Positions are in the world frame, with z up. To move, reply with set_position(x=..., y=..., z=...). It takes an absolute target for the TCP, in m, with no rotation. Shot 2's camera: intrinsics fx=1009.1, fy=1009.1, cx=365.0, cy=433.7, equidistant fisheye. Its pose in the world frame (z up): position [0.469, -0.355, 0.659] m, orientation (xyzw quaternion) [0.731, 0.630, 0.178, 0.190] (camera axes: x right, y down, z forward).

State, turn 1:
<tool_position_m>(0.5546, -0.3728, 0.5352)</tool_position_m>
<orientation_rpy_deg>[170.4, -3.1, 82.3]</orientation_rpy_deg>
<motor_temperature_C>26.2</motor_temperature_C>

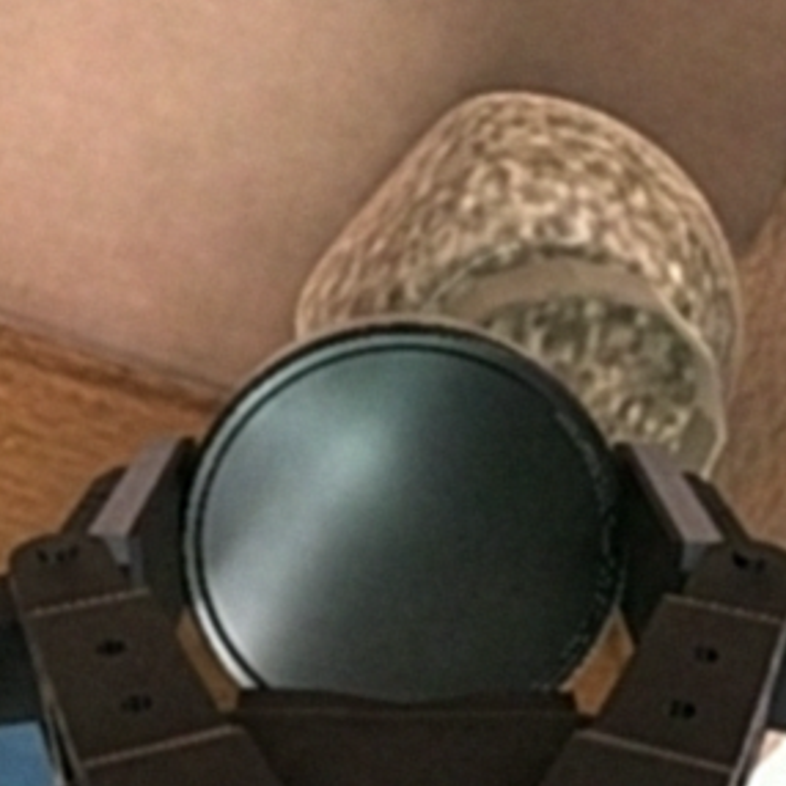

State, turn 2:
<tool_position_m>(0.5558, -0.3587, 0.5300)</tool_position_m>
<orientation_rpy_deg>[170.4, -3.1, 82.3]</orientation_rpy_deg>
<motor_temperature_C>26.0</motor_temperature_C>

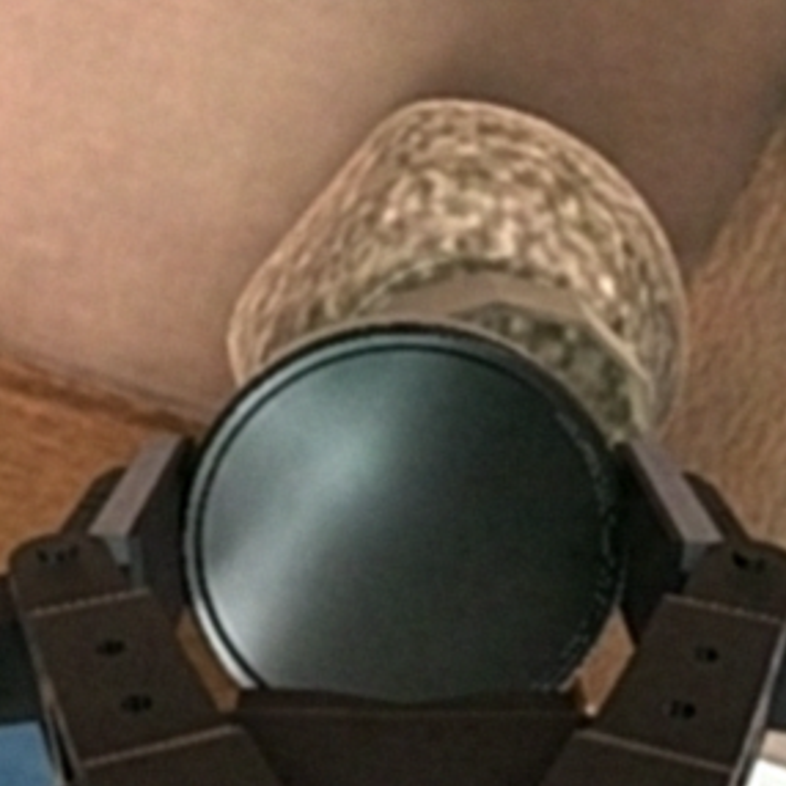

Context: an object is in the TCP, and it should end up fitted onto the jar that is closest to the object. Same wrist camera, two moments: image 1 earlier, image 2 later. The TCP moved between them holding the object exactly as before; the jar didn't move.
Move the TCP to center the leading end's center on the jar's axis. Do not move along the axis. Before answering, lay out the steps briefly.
Now at (0.5558, -0.3587, 0.5300)
Move by (0.0000, 0.0157, 0.0000)
x: 0.5558 + 0.0000 = 0.5558
y: -0.3587 + 0.0157 = -0.3430
z: 0.5300 + 0.0000 = 0.5300
=> set_position(x=0.5558, y=-0.3430, z=0.5300)

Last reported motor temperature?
26.0 C

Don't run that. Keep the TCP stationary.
set_position(x=0.5558, y=-0.3587, z=0.5300)
